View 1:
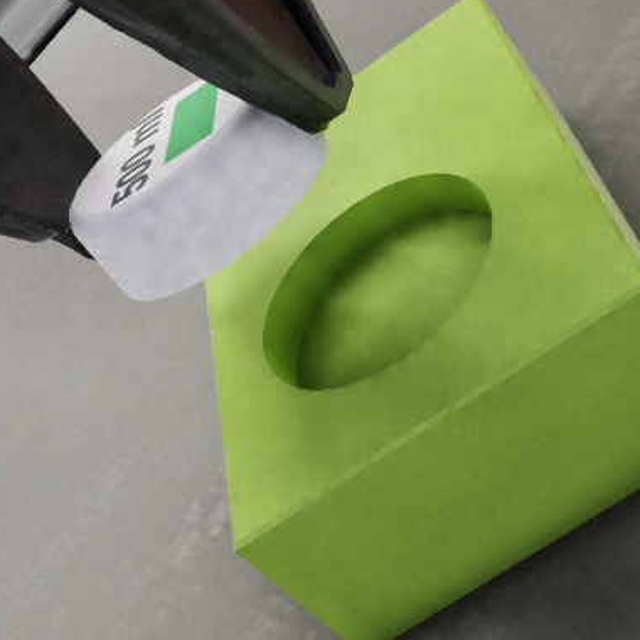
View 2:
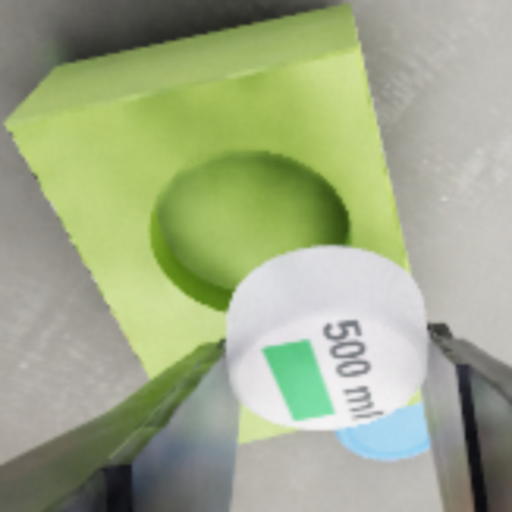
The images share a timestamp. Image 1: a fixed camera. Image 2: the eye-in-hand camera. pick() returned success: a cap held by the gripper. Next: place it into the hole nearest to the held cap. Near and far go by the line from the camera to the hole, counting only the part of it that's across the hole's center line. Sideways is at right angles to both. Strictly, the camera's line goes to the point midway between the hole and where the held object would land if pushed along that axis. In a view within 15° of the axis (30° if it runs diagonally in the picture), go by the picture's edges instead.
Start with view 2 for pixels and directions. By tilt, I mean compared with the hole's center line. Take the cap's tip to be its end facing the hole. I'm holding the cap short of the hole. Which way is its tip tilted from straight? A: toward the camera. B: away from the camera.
A

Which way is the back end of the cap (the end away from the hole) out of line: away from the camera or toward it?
Away from the camera

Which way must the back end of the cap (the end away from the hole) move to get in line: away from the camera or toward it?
Toward it

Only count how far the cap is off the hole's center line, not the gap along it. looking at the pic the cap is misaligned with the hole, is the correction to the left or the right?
to the left

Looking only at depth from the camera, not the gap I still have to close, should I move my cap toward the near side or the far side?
Toward the near side.
